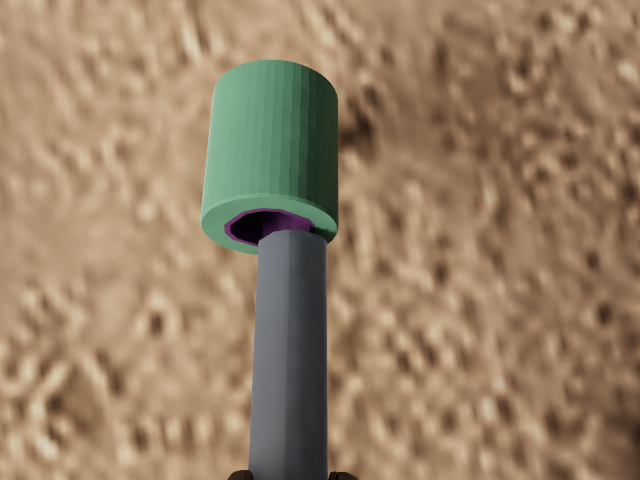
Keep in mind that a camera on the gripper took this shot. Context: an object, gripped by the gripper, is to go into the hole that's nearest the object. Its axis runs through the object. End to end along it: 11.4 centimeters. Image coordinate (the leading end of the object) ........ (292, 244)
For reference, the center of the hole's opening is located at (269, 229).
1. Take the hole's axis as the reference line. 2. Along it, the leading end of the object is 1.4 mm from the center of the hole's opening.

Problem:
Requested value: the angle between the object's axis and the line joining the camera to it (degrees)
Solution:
66
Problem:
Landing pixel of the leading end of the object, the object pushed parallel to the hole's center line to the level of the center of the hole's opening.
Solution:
(292, 237)
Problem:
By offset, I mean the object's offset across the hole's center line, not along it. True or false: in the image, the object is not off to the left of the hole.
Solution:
True
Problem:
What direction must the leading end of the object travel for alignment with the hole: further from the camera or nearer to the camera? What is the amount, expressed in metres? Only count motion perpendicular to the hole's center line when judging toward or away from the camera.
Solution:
0.003 m nearer
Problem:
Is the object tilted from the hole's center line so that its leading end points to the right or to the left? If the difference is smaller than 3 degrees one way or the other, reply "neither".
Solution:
neither
